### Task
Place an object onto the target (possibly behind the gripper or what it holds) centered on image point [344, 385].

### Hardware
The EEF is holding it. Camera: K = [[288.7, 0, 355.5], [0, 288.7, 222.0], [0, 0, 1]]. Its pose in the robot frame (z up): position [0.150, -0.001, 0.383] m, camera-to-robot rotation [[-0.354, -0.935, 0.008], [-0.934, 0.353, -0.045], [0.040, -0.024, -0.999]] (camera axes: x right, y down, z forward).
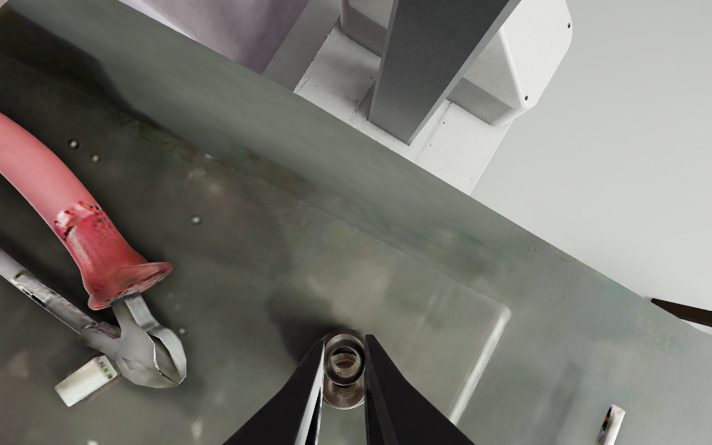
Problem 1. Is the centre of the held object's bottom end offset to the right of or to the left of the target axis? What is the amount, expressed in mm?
0 mm
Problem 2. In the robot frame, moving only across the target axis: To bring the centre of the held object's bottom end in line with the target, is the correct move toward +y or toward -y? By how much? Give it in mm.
5 mm +y
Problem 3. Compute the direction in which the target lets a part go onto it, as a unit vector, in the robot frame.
[0.00, 0.00, -1.00]
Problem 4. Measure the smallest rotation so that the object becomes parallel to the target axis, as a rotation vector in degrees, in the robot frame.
[-3, -7, 0]
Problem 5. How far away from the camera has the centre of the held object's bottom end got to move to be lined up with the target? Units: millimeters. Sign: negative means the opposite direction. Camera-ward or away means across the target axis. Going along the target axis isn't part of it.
13
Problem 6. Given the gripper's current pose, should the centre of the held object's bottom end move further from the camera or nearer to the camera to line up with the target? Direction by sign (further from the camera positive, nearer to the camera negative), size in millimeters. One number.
13
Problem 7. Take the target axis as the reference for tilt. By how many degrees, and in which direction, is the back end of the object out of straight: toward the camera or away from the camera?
8°, toward the camera
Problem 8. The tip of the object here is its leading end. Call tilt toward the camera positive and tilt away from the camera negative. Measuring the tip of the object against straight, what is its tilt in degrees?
-8°
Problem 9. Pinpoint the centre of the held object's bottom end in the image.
[344, 354]
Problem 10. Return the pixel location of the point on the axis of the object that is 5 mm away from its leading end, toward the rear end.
[344, 358]
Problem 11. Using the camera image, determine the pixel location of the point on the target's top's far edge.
[344, 409]
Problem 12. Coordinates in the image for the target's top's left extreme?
[320, 385]
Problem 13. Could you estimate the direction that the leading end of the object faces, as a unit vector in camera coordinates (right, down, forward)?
[-0.04, 0.16, 0.99]
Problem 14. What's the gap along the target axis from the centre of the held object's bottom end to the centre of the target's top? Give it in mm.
2 mm
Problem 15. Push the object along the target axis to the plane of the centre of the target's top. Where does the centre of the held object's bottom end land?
[344, 352]
